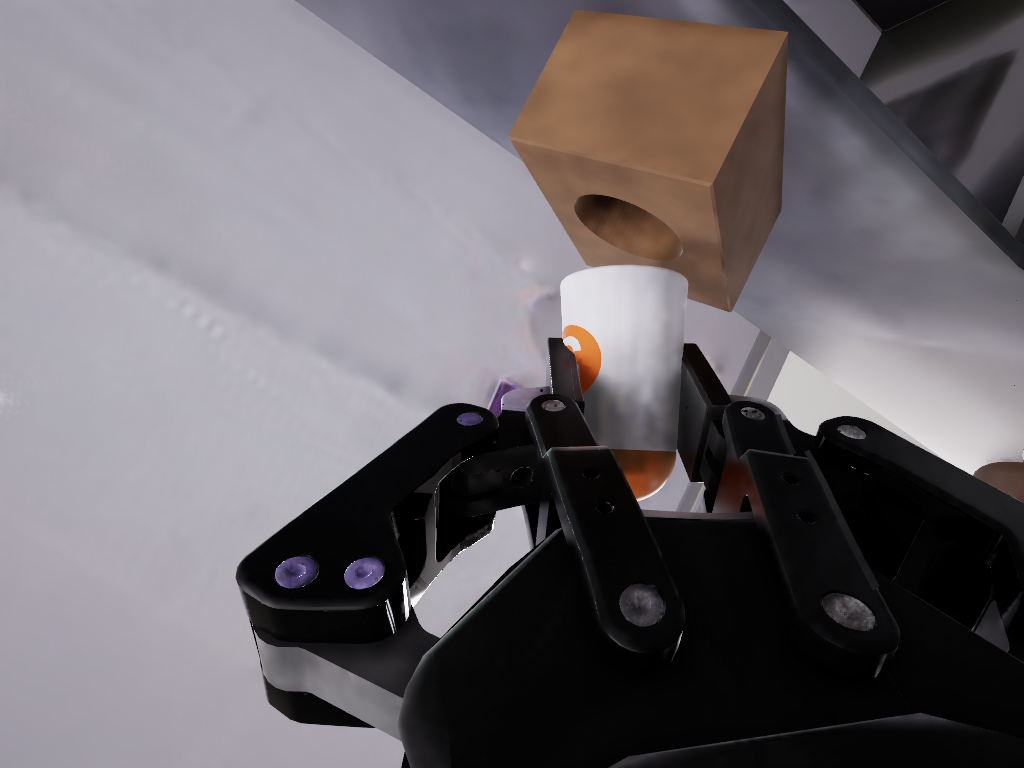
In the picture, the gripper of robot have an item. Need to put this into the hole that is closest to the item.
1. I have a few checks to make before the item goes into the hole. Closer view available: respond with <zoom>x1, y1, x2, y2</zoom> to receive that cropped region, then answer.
<zoom>320, 40, 830, 550</zoom>
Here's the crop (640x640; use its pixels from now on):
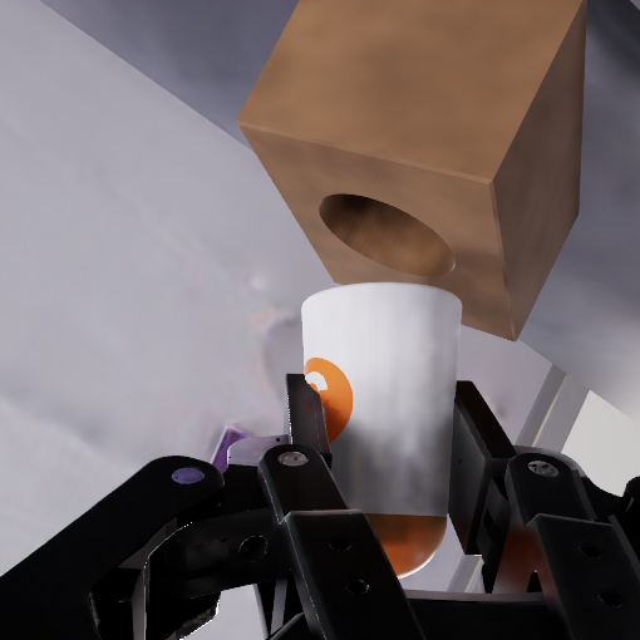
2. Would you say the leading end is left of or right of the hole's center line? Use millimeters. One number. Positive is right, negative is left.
6.1
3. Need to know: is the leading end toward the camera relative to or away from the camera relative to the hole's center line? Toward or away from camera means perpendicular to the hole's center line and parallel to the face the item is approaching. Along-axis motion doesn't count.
Toward
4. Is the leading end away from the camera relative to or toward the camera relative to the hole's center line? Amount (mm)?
Toward, 14.8 mm
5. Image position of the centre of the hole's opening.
[385, 237]
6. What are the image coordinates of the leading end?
[380, 305]
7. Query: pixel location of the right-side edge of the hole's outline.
[452, 269]
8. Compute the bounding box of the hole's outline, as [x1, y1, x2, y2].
[319, 193, 455, 276]
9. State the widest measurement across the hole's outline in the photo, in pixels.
149 px
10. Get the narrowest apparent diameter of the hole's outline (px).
58 px
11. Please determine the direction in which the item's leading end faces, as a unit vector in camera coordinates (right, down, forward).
[0.04, -0.99, 0.12]
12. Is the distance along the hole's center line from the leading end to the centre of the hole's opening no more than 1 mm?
No
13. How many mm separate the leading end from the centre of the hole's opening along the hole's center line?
20.3 mm
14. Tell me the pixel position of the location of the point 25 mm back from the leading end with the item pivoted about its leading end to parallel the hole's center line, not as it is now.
[330, 405]
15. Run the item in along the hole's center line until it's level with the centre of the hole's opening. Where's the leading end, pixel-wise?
[420, 226]
